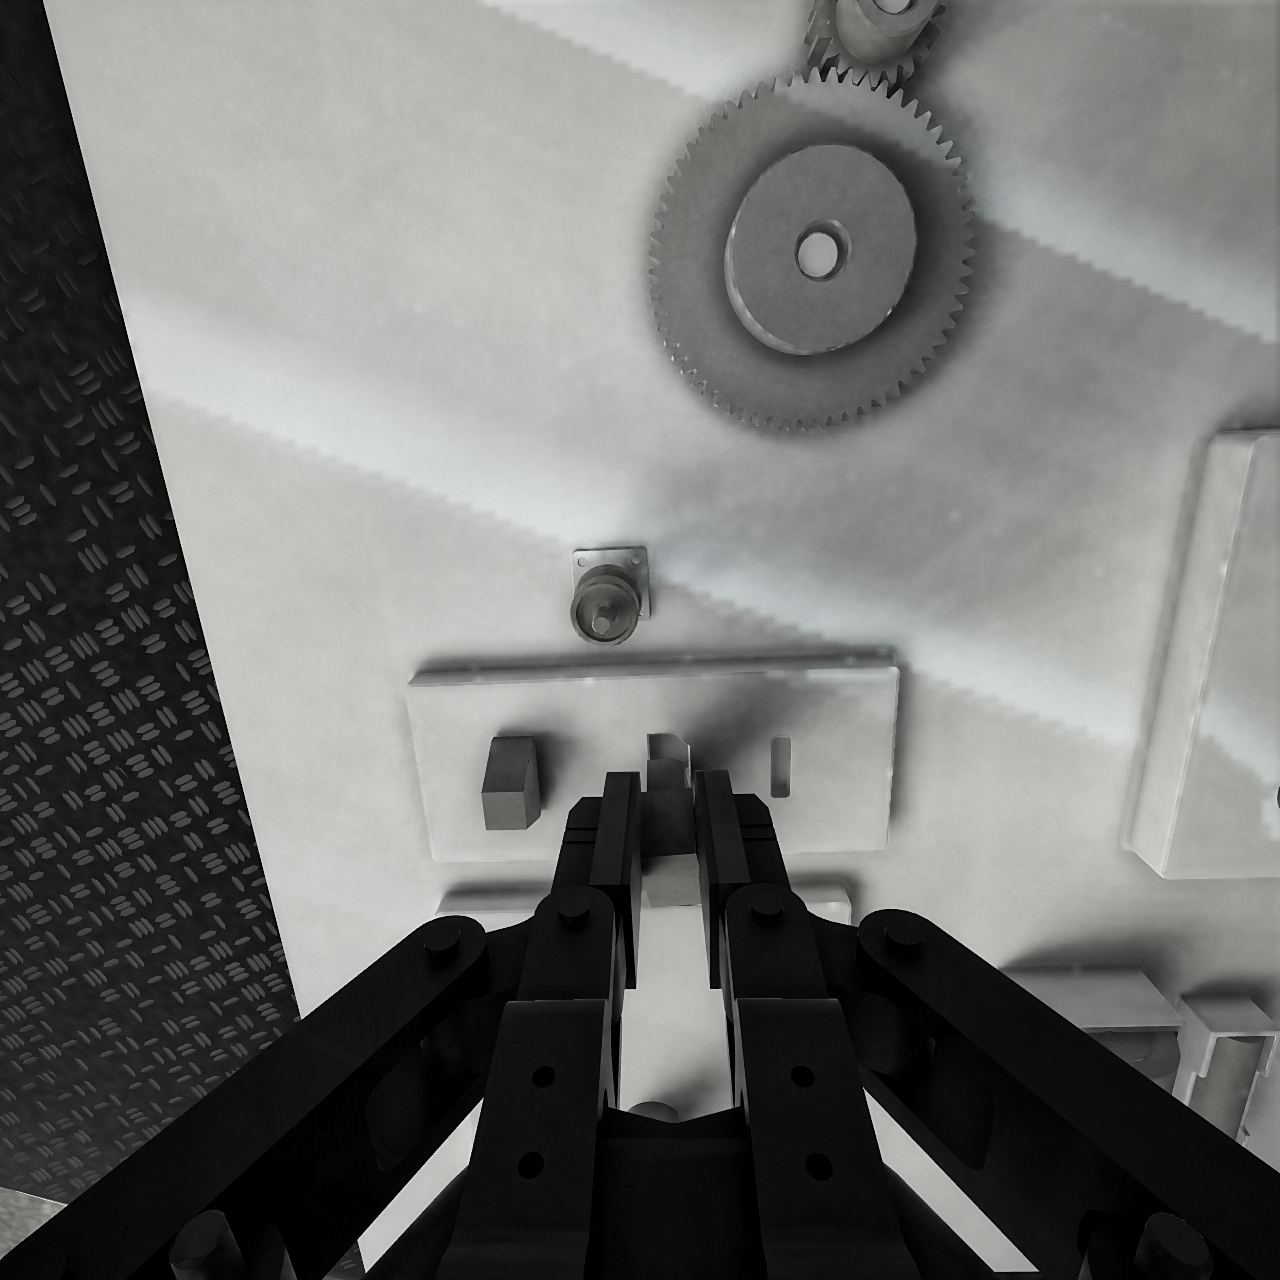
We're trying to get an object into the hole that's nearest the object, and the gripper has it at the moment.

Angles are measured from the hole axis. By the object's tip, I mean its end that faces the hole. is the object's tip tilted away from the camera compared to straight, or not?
no
